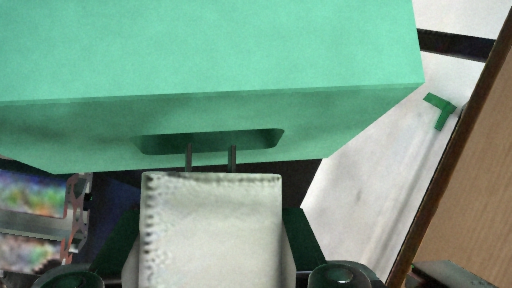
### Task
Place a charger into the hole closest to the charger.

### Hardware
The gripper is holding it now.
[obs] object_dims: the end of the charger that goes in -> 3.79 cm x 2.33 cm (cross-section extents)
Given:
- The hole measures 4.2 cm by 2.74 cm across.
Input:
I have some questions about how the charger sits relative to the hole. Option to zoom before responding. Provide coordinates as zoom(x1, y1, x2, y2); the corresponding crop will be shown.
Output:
zoom(90, 8, 370, 288)
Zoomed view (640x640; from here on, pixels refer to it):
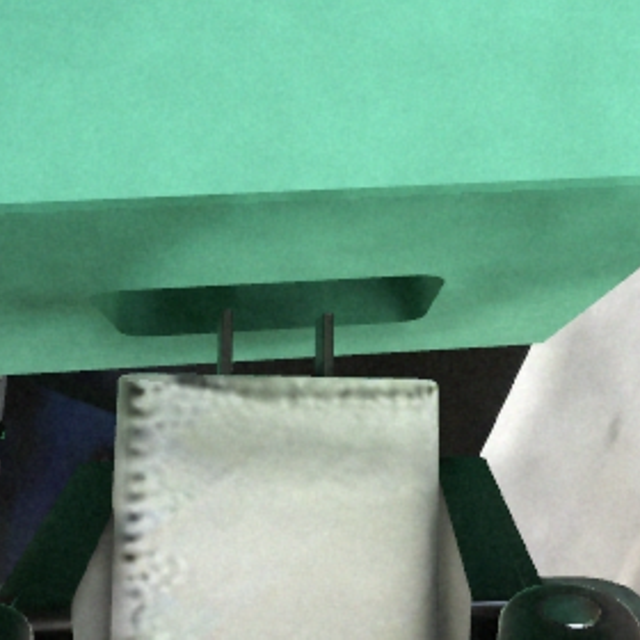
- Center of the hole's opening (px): (272, 308)
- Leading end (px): (275, 314)
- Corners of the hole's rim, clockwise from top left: (80, 292), (449, 273), (422, 321), (125, 338)
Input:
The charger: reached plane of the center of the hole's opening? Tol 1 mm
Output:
Yes
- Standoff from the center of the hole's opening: 0.0008 m
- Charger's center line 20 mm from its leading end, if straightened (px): (283, 472)
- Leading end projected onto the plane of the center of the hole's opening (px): (275, 308)
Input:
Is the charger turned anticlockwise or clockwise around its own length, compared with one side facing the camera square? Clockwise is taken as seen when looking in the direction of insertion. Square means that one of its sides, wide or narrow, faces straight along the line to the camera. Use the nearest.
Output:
Clockwise
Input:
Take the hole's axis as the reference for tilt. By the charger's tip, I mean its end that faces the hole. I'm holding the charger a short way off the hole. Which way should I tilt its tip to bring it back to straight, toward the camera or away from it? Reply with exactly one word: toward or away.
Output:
away
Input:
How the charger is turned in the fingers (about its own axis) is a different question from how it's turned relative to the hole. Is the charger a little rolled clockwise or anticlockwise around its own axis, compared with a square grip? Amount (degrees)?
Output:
Clockwise, 9.8°
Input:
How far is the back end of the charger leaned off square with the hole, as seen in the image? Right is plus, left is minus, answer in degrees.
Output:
-3.8°
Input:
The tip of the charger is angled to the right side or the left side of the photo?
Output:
It is angled to the right side.
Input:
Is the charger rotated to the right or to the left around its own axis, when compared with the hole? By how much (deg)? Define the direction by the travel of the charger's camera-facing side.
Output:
Right, 9.6°
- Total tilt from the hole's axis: 4.6°
